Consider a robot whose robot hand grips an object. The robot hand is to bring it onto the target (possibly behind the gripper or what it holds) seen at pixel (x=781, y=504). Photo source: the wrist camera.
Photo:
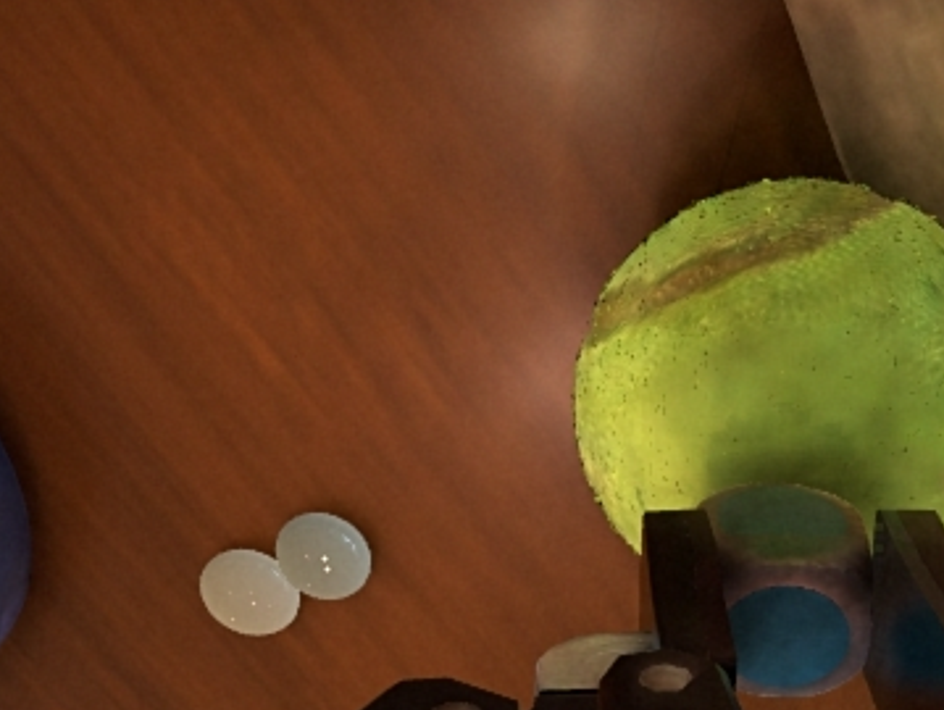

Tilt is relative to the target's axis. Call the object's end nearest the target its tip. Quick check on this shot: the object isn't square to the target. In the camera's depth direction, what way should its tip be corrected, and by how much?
Toward the camera, 2.7°
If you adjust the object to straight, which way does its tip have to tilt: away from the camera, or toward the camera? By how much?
Toward the camera, 2.7 degrees
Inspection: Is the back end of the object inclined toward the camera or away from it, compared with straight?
The back end is inclined 2.7° toward the camera.
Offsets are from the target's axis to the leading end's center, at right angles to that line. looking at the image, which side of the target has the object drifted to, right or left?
left
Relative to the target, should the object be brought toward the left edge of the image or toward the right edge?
It should be brought toward the right edge.
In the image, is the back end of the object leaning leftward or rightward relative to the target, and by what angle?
Rightward, 10.7°
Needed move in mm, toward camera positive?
2 mm
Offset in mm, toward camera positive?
-2 mm
